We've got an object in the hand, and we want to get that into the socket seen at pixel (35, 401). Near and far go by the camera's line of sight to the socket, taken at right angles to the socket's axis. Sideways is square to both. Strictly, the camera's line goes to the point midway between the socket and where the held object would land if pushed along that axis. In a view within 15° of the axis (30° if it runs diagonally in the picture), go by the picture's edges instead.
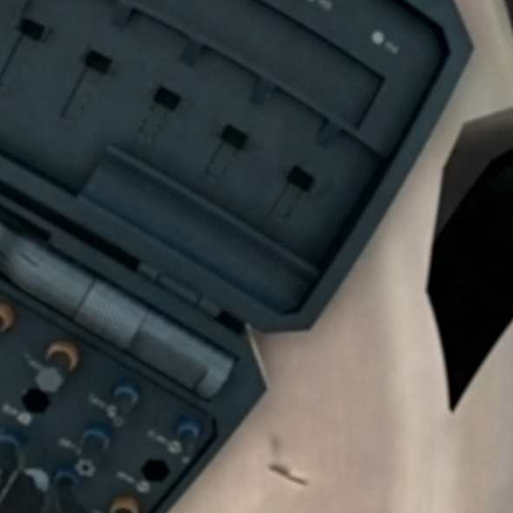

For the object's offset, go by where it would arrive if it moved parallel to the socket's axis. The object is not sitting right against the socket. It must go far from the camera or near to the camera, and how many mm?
Near to the camera, by 2.0 mm.
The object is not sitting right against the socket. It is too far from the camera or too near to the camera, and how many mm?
Too far from the camera, by 2.0 mm.
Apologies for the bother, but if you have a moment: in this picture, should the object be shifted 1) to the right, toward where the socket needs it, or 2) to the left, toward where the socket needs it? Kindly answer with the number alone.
2
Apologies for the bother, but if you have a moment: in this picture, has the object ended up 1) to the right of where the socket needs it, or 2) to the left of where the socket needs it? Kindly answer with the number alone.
1
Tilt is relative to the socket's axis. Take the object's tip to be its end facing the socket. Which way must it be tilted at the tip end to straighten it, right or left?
right
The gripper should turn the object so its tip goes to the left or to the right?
So the tip goes to the right.
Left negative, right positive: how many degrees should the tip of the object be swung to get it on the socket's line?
15°
